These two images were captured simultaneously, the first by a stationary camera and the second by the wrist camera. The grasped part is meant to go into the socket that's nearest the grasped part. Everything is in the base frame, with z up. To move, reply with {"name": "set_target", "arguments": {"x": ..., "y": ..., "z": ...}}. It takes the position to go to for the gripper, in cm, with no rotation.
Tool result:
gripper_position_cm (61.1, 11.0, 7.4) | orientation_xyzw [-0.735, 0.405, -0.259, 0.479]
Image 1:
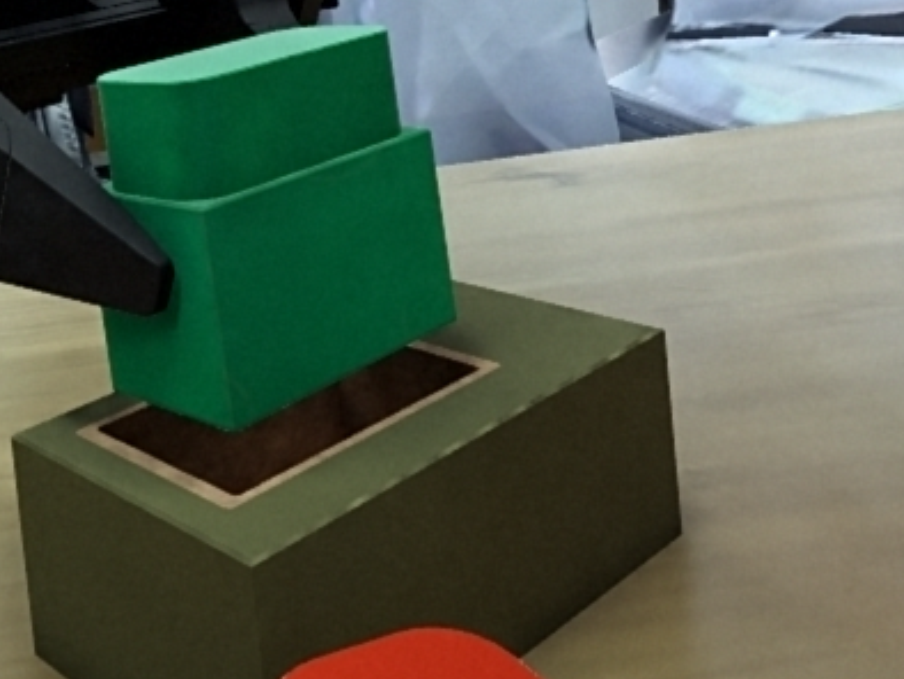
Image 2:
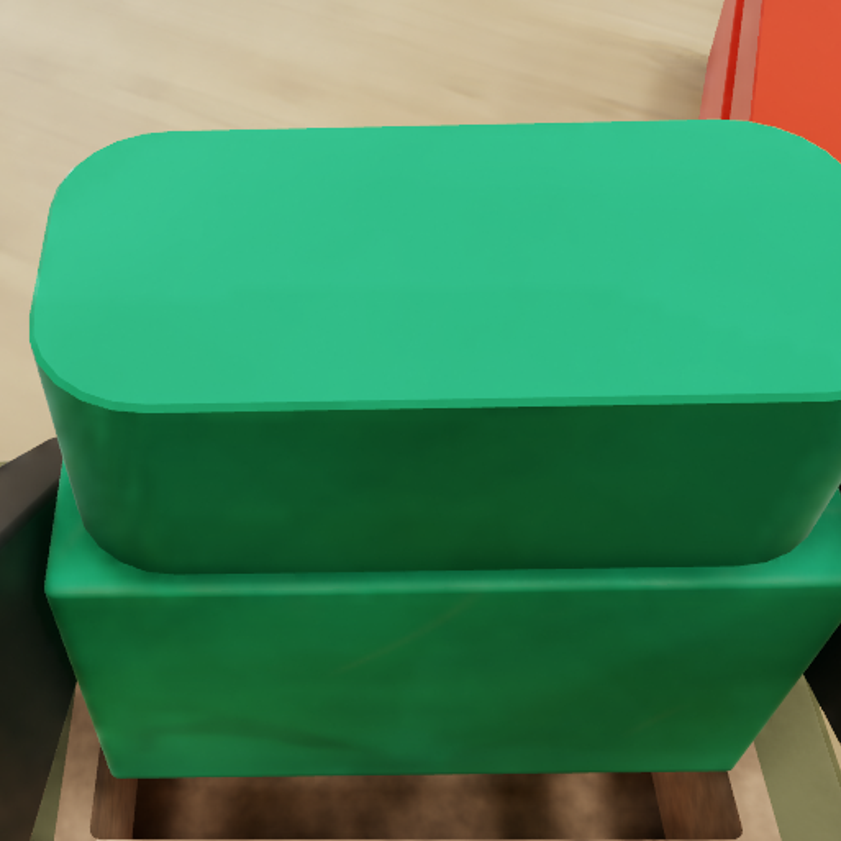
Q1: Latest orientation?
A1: [-0.735, 0.405, -0.259, 0.479]
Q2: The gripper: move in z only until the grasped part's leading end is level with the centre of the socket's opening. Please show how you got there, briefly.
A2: Now at (61.1, 11.0, 7.4)
Move by (0.0, 0.0, -0.9)
x: 61.1 + 0.0 = 61.1
y: 11.0 + 0.0 = 11.0
z: 7.4 - 0.9 = 6.5
So: {"name": "set_target", "arguments": {"x": 61.1, "y": 11.0, "z": 6.5}}
